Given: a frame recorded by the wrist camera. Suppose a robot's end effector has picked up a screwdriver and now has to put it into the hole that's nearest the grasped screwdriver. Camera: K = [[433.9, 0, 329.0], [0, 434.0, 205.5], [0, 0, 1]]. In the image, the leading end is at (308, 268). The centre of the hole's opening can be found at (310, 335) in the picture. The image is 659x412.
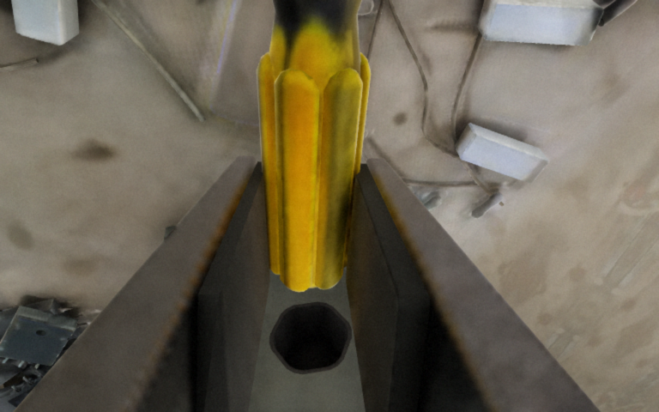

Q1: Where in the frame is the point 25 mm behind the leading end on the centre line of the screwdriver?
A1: (311, 179)

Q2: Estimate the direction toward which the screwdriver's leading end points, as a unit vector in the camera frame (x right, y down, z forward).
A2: [-0.05, 0.78, 0.62]

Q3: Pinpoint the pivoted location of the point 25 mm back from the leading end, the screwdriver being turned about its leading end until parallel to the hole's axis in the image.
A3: (303, 182)

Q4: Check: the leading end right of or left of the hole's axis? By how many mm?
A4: 0.4 mm right

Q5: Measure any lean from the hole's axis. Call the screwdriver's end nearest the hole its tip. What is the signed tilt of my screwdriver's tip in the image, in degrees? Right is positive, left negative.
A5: -4°

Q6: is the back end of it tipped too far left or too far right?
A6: right

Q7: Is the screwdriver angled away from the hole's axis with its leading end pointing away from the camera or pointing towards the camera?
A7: towards

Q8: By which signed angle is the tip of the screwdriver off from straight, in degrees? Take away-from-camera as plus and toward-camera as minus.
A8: -2°

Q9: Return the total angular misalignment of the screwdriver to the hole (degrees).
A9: 4
